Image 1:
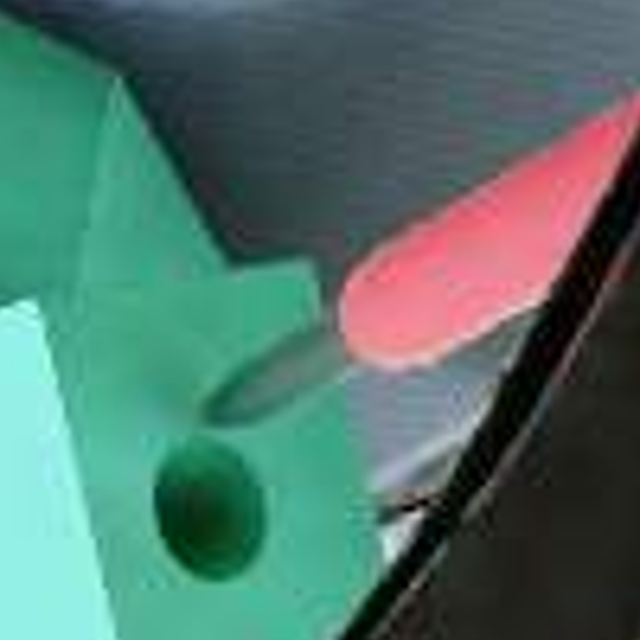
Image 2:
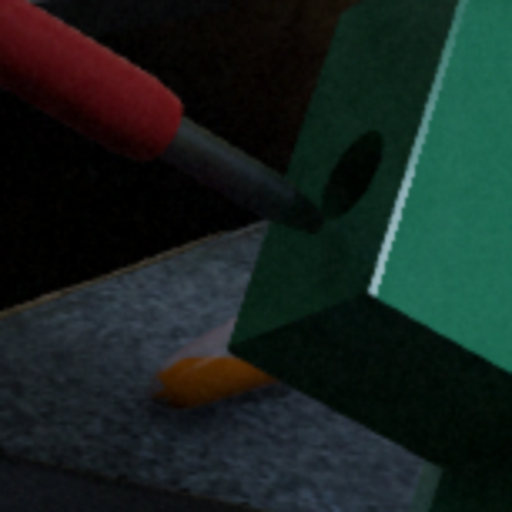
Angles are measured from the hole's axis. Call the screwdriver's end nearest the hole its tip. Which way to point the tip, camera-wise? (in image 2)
Toward the camera.
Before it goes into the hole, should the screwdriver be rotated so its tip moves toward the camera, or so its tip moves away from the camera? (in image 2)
It should be rotated so its tip moves toward the camera.
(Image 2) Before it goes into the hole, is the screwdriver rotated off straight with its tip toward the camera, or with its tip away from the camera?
It's rotated with its tip away from the camera.
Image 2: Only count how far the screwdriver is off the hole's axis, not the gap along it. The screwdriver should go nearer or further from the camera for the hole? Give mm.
Further, 1.7 mm.
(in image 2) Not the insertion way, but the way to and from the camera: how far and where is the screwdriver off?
1.7 mm too close to the camera
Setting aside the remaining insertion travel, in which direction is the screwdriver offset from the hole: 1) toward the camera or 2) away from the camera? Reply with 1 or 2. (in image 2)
1
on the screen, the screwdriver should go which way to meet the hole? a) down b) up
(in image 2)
b
